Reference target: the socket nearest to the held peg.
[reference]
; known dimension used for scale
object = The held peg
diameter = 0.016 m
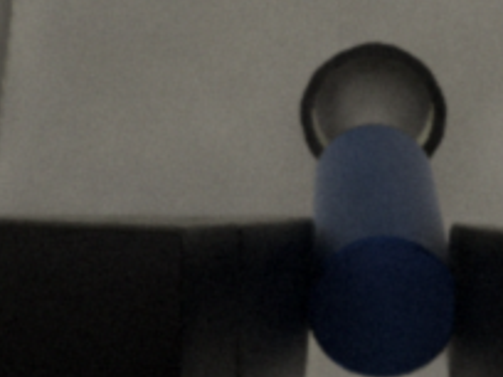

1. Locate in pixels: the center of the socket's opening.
[372, 115]
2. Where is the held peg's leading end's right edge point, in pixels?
[432, 179]
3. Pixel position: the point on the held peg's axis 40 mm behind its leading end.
[381, 281]
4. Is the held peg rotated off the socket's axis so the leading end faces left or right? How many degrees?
Left, 1°
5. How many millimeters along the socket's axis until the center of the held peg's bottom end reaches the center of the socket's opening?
Can't tell exactly when looking along the axis: probably 16 to 40 mm. A look from the side would help.
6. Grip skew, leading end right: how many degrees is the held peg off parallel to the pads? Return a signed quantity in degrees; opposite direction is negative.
-1
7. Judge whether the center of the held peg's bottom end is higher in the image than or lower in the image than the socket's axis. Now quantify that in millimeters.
Lower, 3 mm
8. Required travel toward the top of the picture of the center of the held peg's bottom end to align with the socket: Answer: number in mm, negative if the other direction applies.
3
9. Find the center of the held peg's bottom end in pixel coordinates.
[373, 180]
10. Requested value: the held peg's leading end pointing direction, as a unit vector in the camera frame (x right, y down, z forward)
[-0.02, -0.27, 0.96]
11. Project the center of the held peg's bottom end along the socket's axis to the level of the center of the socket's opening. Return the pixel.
[371, 131]
